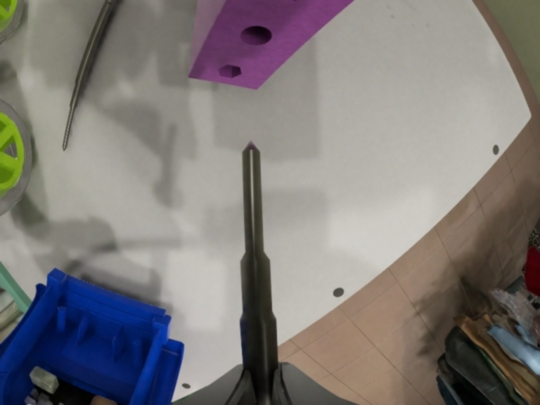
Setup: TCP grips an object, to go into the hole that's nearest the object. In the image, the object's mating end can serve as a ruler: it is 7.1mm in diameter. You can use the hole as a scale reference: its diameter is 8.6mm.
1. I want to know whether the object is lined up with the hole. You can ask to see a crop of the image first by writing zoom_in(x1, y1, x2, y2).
zoom_in(110, 0, 430, 320)
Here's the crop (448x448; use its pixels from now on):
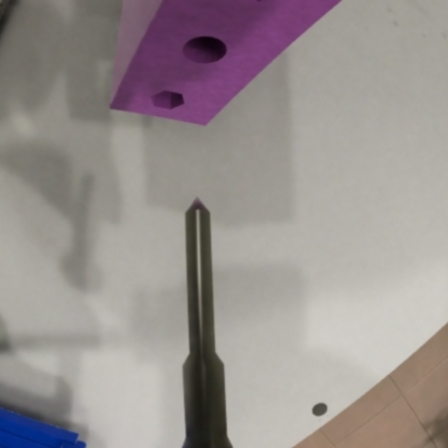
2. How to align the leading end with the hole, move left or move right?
right
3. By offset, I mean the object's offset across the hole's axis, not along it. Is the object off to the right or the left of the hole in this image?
The left
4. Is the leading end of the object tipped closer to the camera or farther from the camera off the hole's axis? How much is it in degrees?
0 deg
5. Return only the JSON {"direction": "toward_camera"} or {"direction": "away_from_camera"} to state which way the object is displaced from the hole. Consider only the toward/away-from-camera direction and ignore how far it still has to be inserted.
{"direction": "away_from_camera"}
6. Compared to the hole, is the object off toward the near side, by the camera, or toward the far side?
Toward the far side, 4.9 mm.
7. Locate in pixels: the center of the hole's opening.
(204, 50)
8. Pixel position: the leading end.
(197, 196)
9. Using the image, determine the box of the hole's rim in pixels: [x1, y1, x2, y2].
[182, 36, 226, 63]
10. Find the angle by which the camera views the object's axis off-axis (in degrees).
71 deg
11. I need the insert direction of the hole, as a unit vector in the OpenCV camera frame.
[-0.03, -0.99, 0.11]
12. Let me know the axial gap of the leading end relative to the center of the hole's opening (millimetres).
29.5 mm
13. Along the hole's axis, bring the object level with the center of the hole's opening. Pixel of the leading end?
(196, 65)
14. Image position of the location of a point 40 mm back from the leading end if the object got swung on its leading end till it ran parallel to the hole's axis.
(203, 425)
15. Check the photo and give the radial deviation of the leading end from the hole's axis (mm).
5.2 mm
